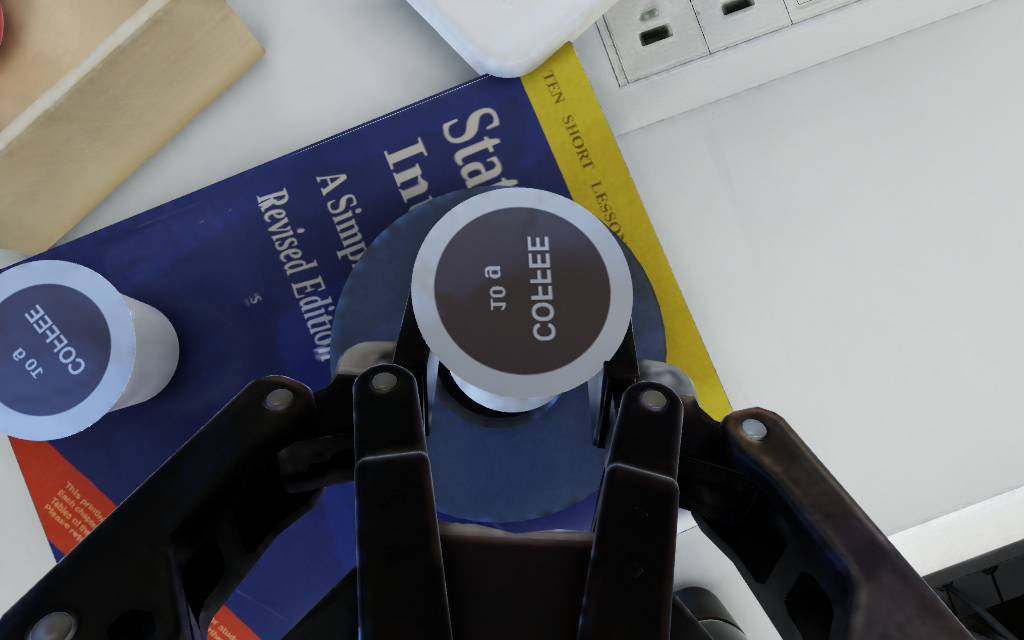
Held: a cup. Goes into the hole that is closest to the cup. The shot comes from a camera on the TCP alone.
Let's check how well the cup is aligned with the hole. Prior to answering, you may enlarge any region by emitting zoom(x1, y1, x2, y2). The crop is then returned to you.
zoom(380, 150, 730, 500)
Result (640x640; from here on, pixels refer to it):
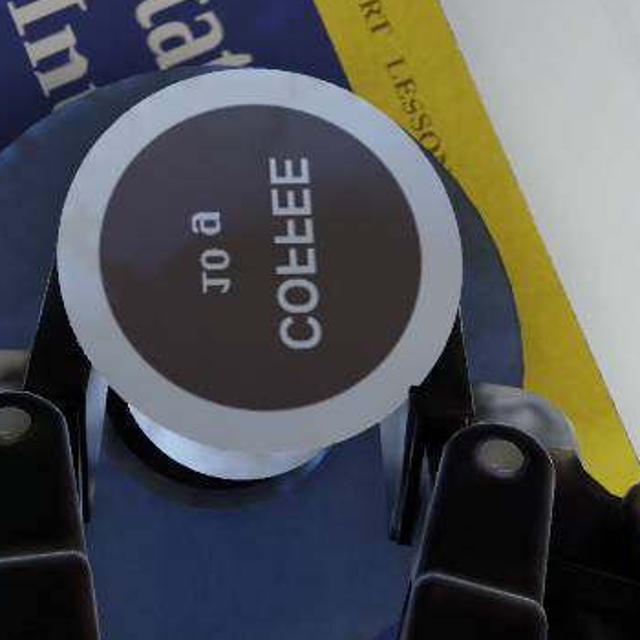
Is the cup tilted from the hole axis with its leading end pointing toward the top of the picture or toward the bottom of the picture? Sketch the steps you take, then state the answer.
Leading end at (240, 359)
30 mm back along its center line: (252, 297)
If it were straight, that would be at (241, 360)
The difference has a component of 62.5 px toward the top of the picture
At about 7.7 px/mm, that's 62.5 / 7.7 = 8.1 mm
Its tail end leans asin(8.1 / 30) = 16° that way, so its leading end points toward the bottom of the picture
Final answer: down
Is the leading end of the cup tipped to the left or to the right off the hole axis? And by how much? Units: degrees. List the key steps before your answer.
Leading end at (240, 359)
30 mm back along its center line: (252, 297)
If it were straight, that would be at (241, 360)
The difference has a component of 11.4 px to the right
At about 7.7 px/mm, that's 11.4 / 7.7 = 1.5 mm
Its tail end leans asin(1.5 / 30) = 3° that way, so its leading end points to the left
Final answer: left, 3 degrees
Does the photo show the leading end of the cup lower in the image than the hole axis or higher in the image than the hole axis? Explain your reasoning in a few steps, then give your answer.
Leading end at (240, 359), hole at (216, 370)
Gap along the axis ≈ 12.0 mm
Pushed straight in, it lands at (240, 359)
Its miss has a component of 10.4 px toward the top of the picture
Scale that way ≈ 6.13 px/mm
Offset = 10.4 / 6.13 = 1.7 mm
Final answer: higher
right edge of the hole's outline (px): (354, 370)
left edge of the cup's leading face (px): (117, 358)
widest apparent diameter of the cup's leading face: 243 px
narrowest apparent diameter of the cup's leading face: 233 px
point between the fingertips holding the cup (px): (251, 274)
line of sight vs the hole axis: 1 degree
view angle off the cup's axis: 16 degrees
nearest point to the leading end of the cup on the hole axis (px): (215, 370)
